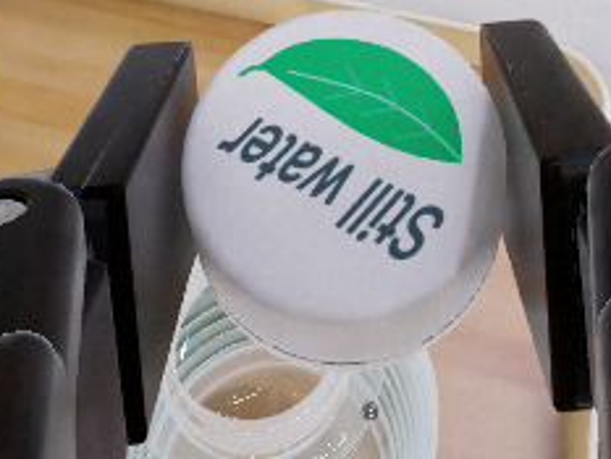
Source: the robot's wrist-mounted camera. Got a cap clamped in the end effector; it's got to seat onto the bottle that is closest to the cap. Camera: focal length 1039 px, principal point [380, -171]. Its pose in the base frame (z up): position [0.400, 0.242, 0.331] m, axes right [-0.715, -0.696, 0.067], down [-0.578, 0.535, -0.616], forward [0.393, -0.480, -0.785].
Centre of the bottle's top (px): [253, 319]
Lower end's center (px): [348, 206]
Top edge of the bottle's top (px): [260, 214]
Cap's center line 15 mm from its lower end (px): [343, 148]
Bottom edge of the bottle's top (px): [244, 438]
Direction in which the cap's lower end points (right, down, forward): [0.01, 0.65, 0.76]
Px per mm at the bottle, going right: 8.2
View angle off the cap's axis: 21 deg
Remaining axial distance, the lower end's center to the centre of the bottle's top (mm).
Hard to tell from nearly end-on: probably 13 to 29 mm. A look from the side would settle it.
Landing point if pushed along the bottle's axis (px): [340, 272]
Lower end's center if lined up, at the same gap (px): [246, 260]
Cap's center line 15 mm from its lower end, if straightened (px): [355, 154]
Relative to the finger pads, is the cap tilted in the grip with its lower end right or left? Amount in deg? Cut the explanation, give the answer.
Left, 1 deg
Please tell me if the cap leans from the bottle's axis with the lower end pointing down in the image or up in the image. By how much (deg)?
Down, 2 deg
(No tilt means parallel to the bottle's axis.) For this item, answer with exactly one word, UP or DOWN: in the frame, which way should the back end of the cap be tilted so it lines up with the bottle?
DOWN
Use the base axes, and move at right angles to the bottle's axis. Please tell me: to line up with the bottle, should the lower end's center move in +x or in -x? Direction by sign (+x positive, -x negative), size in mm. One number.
3.6
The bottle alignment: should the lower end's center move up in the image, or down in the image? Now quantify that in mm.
Down, 5.8 mm
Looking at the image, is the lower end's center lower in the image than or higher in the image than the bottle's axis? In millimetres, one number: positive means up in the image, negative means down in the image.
5.8
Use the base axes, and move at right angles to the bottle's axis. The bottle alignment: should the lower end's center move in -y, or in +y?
+y
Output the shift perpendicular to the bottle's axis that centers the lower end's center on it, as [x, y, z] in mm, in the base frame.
[3.6, 11.5, 0.0]
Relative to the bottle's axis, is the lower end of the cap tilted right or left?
Right
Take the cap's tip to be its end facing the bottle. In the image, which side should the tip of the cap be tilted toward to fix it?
Left
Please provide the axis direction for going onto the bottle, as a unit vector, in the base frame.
[0.00, 0.00, -1.00]
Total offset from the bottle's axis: 12.1 mm
